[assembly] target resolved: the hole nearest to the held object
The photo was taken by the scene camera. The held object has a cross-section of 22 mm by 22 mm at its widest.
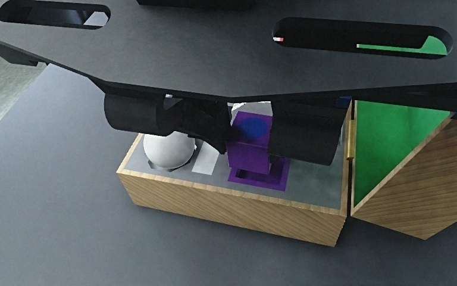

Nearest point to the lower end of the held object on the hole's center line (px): [261, 152]
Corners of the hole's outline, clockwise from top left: [245, 143], [287, 150], [279, 185], [234, 176]
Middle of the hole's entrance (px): [261, 163]
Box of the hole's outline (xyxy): [234, 143, 287, 185]

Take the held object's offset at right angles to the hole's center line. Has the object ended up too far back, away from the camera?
No

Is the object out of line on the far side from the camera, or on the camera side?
On the camera side, 1.9 mm.
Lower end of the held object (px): [253, 155]
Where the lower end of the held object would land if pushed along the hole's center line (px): [253, 166]

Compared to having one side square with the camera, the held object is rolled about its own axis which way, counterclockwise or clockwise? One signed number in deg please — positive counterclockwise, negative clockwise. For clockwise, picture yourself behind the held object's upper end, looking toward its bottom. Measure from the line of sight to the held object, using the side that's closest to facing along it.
-17
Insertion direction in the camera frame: [0.08, 0.65, 0.76]
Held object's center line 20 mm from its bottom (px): [252, 130]
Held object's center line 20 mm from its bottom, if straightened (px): [252, 130]
